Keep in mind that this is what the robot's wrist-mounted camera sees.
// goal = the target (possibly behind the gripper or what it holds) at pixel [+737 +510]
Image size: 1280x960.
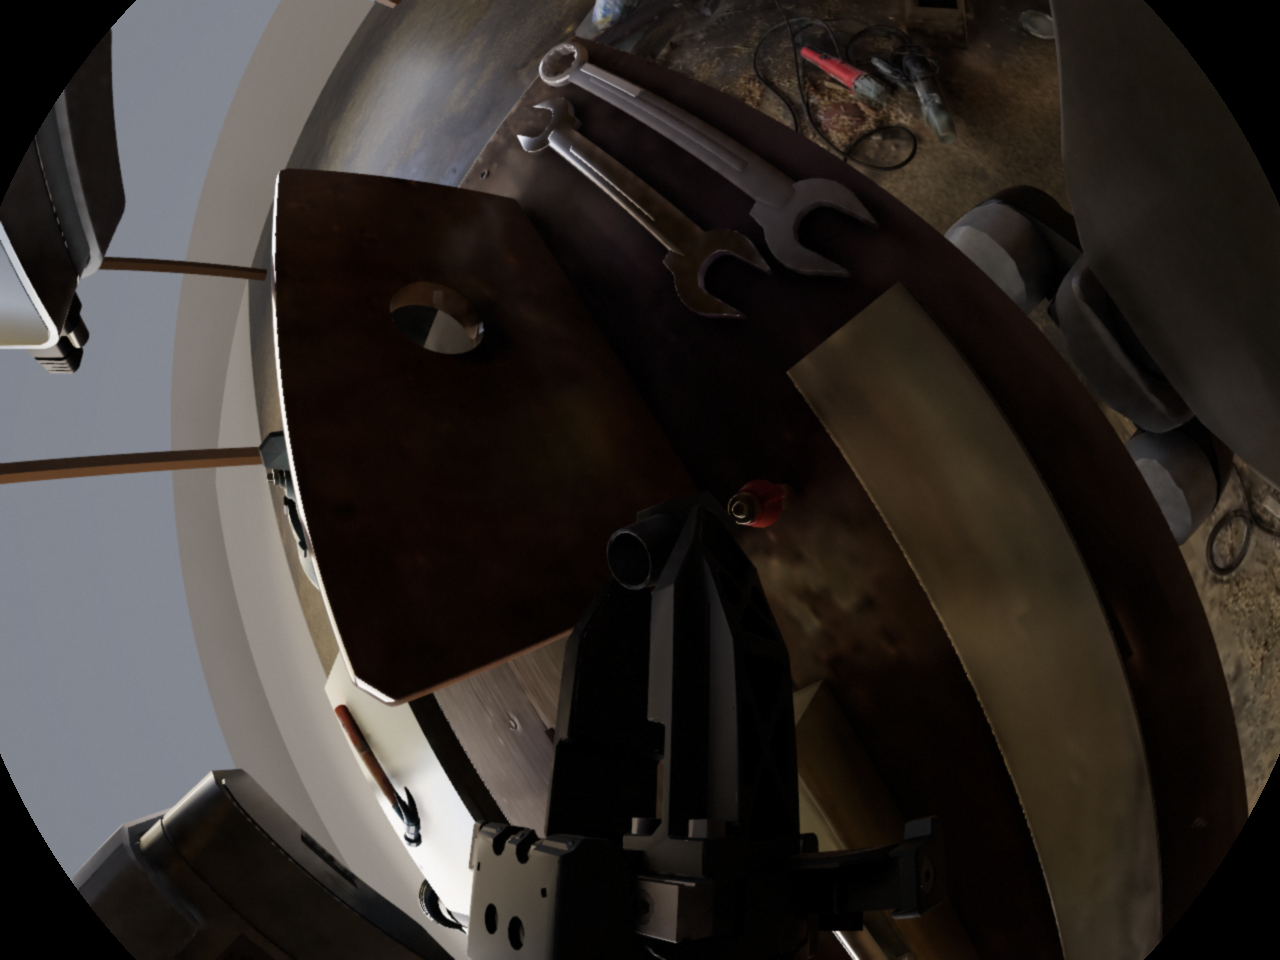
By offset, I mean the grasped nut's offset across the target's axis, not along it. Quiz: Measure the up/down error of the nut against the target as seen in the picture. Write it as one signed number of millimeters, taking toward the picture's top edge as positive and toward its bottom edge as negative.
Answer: -3.5 mm
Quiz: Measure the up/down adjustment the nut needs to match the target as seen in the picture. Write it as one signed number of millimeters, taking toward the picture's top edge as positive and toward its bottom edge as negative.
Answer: +3.5 mm
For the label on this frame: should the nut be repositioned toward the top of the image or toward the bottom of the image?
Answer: Top
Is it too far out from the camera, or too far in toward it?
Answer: Too far in toward the camera, 2.3 mm.
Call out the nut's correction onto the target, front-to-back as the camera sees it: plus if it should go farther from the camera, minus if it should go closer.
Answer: +2.3 mm
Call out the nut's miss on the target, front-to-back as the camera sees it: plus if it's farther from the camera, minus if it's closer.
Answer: -2.3 mm
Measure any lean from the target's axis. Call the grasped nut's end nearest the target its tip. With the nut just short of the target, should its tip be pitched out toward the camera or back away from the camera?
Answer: Back away from the camera
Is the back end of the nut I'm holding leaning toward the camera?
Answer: No.
